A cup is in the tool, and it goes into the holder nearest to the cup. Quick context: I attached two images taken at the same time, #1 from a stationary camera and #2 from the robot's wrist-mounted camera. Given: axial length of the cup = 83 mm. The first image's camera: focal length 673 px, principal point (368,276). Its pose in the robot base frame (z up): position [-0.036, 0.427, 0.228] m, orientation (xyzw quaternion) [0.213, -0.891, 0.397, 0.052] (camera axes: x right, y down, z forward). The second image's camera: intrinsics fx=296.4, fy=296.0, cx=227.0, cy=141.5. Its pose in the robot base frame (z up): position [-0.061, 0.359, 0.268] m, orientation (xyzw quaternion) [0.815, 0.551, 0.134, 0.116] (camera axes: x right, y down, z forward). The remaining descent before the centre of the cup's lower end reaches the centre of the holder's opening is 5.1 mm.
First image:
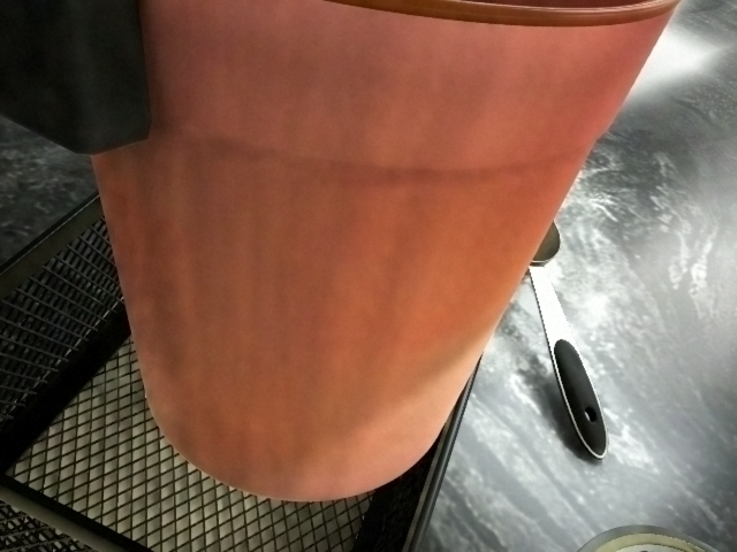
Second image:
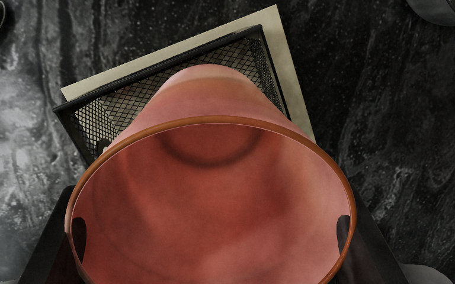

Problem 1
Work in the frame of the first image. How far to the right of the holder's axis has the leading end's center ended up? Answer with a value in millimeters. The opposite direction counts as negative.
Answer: 11.9

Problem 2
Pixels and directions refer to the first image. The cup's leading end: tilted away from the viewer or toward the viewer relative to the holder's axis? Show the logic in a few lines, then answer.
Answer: Leading end at (300,378)
50 mm back along its center line: (334,147)
If it were straight, that would be at (368,175)
The difference has a component of 20.2 px away from the viewer
At about 3.91 px/mm, that's 20.2 / 3.91 = 5.2 mm
Its tail end leans asin(5.2 / 50) = 6° that way, so its leading end points toward the viewer
Answer: Toward

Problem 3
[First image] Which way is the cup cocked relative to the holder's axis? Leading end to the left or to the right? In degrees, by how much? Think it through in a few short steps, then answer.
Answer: Leading end at (300,378)
50 mm back along its center line: (334,147)
If it were straight, that would be at (368,175)
The difference has a component of 39.4 px to the left
At about 6.9 px/mm, that's 39.4 / 6.9 = 5.7 mm
Its tail end leans asin(5.7 / 50) = 7° that way, so its leading end points to the right
Answer: Right, 7°

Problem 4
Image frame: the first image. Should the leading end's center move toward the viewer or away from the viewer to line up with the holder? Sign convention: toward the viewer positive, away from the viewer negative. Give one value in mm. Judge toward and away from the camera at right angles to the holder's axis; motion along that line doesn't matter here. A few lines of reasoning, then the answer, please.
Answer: The first image: leading end at (300,378), holder at (258,311)
The second image: leading end at (209,119), holder at (194,153)
Let g be the gap along the axis, d the offset away from the first image's camera, and s the offset to the right in the first image
s ≈ 11.9 mm
In the first image it looks -10.9 mm out along the axis: 0.66 g + 0.75 d - 0.05 s = -10.9
In the second image it looks 6.8 mm across the axis (right is positive): -0.78 d - 0.63 s = 6.8
Solving: g = 5.2 mm, d = -18.3 mm
Answer: -18.3
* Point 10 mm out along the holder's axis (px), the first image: (265,279)
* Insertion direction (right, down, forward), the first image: [-0.26, 0.68, 0.68]
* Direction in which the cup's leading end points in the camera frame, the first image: [-0.16, 0.78, 0.61]
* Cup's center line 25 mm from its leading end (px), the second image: (210,142)
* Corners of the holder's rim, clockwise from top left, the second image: (56,111), (259,28), (310,188), (142,252)
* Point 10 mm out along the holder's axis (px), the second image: (194,160)
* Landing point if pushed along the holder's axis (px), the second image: (209,116)
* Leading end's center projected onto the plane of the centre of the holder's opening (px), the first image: (295,393)

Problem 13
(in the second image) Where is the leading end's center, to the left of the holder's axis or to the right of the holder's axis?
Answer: Right

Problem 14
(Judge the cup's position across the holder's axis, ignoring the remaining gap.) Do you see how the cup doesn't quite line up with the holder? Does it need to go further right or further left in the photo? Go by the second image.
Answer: It needs to go further left.
